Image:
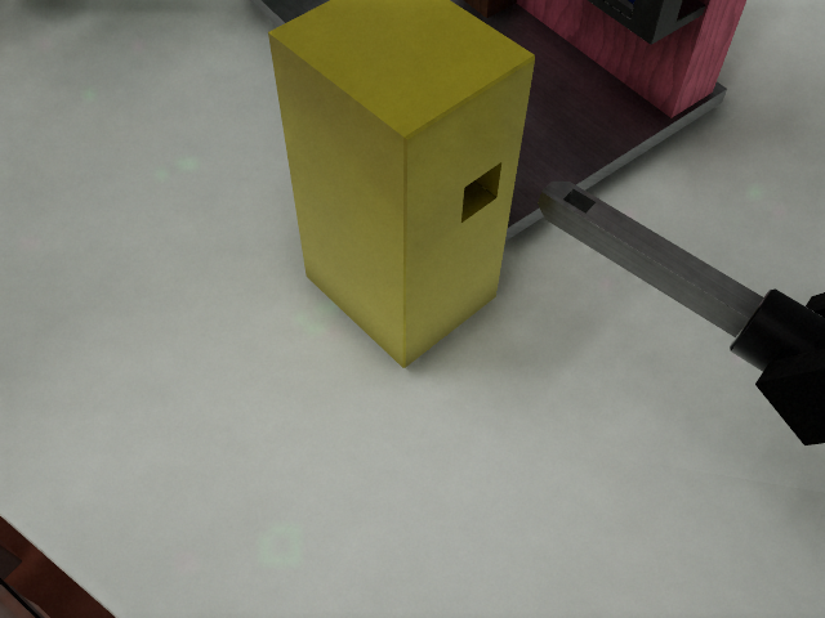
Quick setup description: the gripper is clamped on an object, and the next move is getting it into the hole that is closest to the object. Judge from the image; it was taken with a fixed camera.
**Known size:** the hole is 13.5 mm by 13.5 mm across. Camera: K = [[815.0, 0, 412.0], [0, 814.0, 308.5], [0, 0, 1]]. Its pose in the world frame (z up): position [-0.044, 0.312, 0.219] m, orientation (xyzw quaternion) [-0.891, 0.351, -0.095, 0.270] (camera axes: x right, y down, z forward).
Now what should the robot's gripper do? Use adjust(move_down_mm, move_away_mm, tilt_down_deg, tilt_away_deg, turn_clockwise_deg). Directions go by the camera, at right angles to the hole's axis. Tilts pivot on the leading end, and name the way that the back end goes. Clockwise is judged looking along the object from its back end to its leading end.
adjust(9.5, -2.4, 5, -8, -2)
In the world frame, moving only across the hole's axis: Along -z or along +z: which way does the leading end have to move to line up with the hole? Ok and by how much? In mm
3 mm -z
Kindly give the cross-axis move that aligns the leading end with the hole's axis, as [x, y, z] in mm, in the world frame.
[-9.2, 0.0, -3.5]
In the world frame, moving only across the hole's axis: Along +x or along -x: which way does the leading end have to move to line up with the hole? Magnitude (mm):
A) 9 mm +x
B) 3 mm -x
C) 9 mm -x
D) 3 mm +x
C
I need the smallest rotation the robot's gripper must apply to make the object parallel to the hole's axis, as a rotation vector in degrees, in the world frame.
[-4, 0, -8]
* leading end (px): (544,192)
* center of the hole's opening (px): (481,192)
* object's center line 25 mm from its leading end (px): (630,244)
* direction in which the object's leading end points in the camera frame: [-0.78, -0.55, 0.30]
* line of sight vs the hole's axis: 64°
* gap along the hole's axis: 13 mm
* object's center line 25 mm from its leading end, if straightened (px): (622,250)
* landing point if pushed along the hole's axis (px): (507,165)
